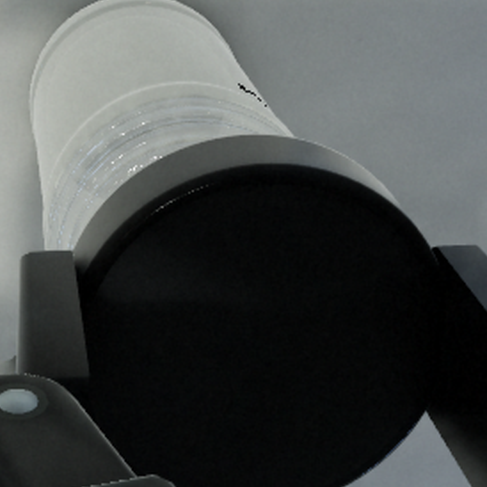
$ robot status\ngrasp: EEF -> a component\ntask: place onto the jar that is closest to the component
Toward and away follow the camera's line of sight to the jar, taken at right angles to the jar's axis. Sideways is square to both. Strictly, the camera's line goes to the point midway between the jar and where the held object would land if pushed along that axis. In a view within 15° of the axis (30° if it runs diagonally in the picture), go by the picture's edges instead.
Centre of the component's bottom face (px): [241, 309]
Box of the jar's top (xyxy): [64, 141, 334, 389]
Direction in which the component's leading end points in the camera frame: [-0.05, -0.42, 0.91]
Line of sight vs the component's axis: 27 degrees
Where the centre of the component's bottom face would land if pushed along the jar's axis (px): [208, 231]
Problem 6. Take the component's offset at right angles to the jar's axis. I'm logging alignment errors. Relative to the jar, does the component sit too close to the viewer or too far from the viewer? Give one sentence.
It sits too close to the viewer.
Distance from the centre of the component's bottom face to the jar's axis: 7 mm
